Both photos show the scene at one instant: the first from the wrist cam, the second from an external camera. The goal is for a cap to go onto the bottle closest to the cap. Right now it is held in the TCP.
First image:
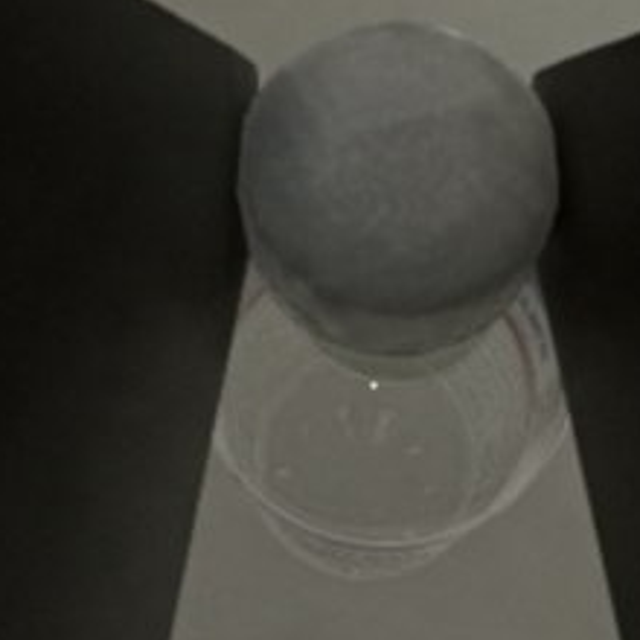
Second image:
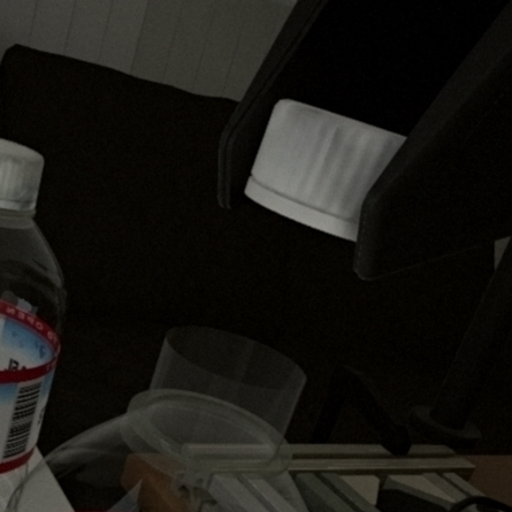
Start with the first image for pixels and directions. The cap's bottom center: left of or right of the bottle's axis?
left
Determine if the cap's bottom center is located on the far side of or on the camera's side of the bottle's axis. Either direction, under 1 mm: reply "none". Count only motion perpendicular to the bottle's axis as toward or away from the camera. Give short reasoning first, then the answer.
The first image: bottom at [391, 216], bottle at [396, 268]
The second image: bottom at [330, 219], bottle at [211, 426]
Let g be the gap along the axis, d the offset away from the first image's camera, and s the offset to the right in the first image
s ≈ -1.4 mm
In the first image it looks 4.9 mm out along the axis: 0.32 g + 0.95 d + 0.02 s = 4.9
In the second image it looks 37.0 mm out along the axis: 0.92 g - 0.26 d + 0.28 s = 37.0
Solving: g = 38.4 mm, d = -7.8 mm
Answer: camera's side
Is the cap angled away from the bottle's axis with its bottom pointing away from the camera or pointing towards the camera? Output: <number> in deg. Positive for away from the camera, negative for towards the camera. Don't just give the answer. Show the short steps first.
If it were straight, the cap would be seen about 21° from end-on
It's seen about 21° from end-on
Its top leans 21 - 21 = 0°
Answer: 0
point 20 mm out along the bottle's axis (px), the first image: [406, 214]
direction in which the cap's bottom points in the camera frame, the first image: [-0.01, 0.40, 0.92]
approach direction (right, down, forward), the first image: [-0.02, 0.41, 0.91]
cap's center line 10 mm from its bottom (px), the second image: [355, 155]
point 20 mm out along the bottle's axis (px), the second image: [249, 320]
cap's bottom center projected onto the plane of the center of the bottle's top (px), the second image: [250, 430]
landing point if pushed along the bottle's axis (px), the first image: [377, 322]
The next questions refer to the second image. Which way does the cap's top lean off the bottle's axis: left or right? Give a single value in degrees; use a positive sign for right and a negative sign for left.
1
